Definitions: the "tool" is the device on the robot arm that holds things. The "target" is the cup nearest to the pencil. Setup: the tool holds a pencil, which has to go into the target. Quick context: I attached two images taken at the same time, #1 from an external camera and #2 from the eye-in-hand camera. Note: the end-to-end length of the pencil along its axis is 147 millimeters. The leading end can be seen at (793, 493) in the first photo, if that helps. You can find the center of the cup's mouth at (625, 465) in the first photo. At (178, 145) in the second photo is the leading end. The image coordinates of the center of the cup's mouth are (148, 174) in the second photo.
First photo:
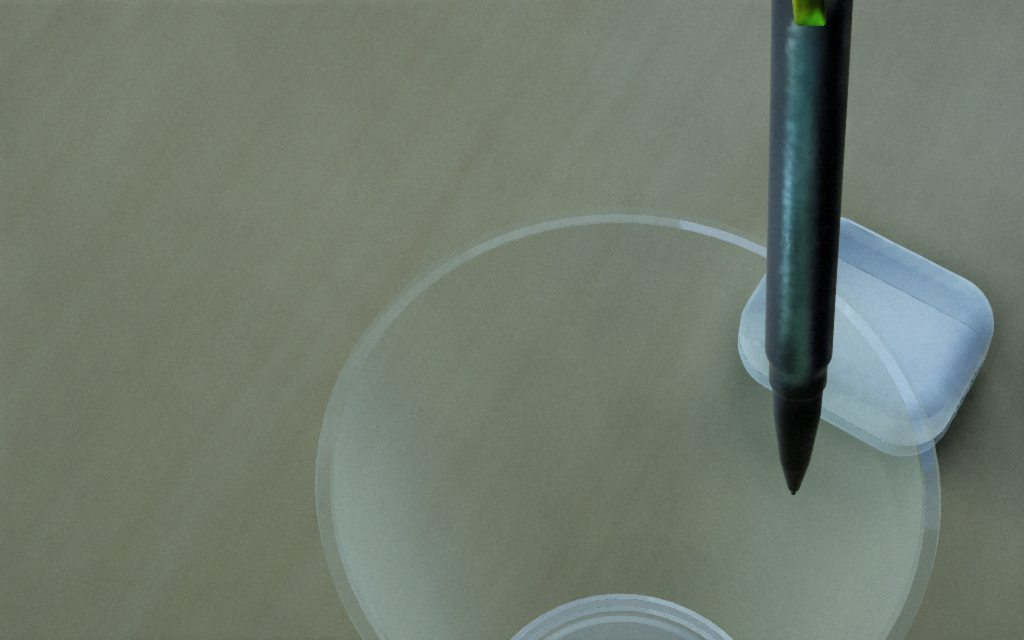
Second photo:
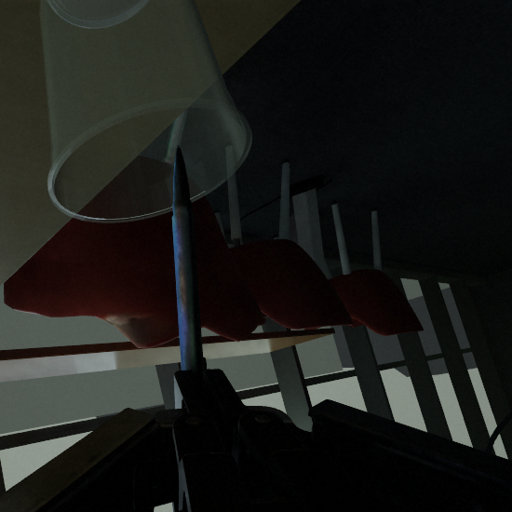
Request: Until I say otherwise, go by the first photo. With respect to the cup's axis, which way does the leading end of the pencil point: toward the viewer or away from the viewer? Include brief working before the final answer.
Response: Leading end at (793, 493)
50 mm back along its center line: (797, 252)
If it were straight, that would be at (831, 300)
The difference has a component of 47.8 px away from the viewer
At about 6.63 px/mm, that's 47.8 / 6.63 = 7.2 mm
Its tail end leans asin(7.2 / 50) = 8° that way, so its leading end points toward the viewer
Answer: toward

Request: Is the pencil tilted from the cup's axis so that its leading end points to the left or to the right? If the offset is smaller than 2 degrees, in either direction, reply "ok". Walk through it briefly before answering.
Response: Leading end at (793, 493)
50 mm back along its center line: (797, 252)
If it were straight, that would be at (831, 300)
The difference has a component of 37.5 px to the left
At about 8.2 px/mm, that's 37.5 / 8.2 = 4.6 mm
Its tail end leans asin(4.6 / 50) = 5° that way, so its leading end points to the right
Answer: right

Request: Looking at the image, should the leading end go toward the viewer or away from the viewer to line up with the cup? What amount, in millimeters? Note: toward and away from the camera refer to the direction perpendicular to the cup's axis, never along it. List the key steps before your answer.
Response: The first photo: leading end at (793, 493), cup at (625, 465)
The second photo: leading end at (178, 145), cup at (148, 174)
Let g be the gap along the axis, d the offset away from the first photo's camera, and s the offset to the right in the first photo
s ≈ 24.8 mm
In the first photo it looks -3.0 mm out along the axis: 0.48 g + 0.87 d - 0.08 s = -3.0
In the second photo it looks -7.6 mm out along the axis: 0.87 g - 0.25 d - 0.42 s = -7.6
Solving: g = 2.5 mm, d = -2.5 mm
Answer: away, 2.5 mm
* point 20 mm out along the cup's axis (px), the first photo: (627, 396)
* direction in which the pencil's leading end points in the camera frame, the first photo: [0.10, 0.67, 0.73]
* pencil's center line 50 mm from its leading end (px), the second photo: (185, 260)
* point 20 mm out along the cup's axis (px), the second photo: (157, 213)
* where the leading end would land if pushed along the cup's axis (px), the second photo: (176, 140)
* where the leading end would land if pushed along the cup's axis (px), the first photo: (791, 501)
